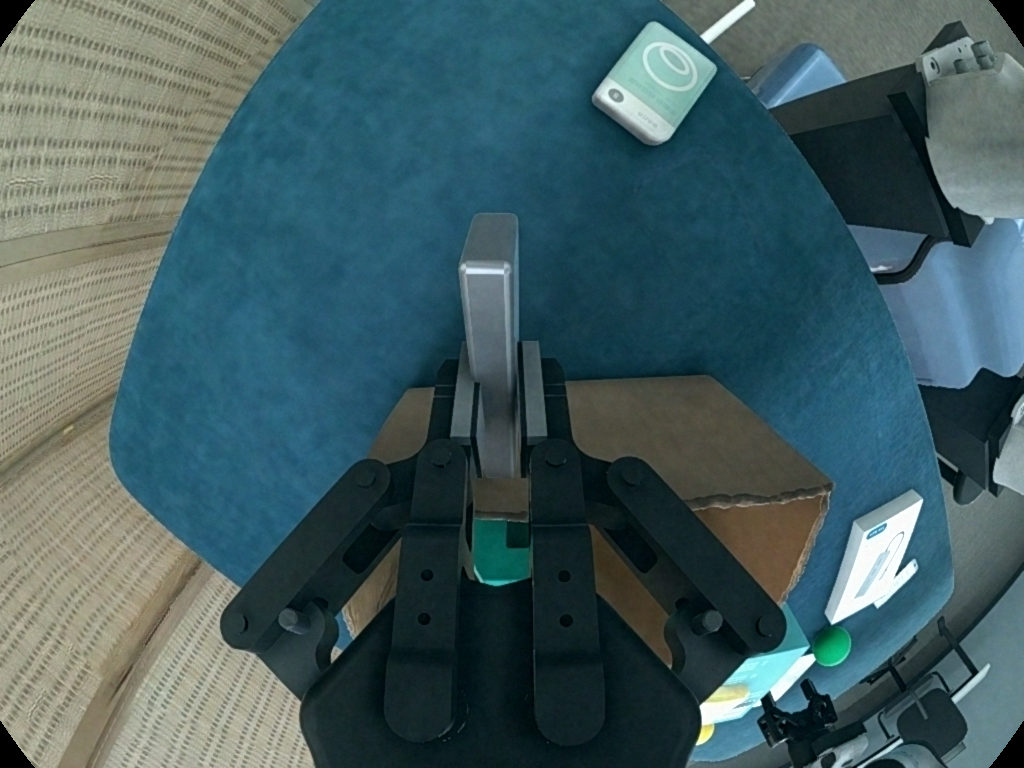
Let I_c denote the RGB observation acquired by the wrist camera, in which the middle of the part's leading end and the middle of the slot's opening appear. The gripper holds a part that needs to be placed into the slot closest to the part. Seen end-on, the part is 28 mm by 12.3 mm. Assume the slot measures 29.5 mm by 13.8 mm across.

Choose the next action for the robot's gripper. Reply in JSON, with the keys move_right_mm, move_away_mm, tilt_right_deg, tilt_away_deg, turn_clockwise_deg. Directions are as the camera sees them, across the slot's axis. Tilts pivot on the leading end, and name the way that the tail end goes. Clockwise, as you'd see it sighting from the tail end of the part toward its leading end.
{"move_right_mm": 5.2, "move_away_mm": 2.1, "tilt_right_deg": -1, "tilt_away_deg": 0, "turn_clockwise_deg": -3}
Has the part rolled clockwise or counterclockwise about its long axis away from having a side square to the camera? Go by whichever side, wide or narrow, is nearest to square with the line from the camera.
Clockwise
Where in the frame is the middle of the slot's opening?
[517, 524]
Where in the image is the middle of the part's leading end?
[502, 449]
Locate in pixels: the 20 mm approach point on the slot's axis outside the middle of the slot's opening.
[517, 510]
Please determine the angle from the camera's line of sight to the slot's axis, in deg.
22 degrees
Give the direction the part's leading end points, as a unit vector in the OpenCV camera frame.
[0.01, 0.66, 0.75]
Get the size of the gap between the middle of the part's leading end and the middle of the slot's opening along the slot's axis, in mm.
86.4 mm
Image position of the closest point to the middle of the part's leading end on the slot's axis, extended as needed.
[515, 444]
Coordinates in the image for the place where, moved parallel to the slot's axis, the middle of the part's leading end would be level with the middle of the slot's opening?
[508, 528]
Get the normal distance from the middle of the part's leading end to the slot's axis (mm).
5.7 mm
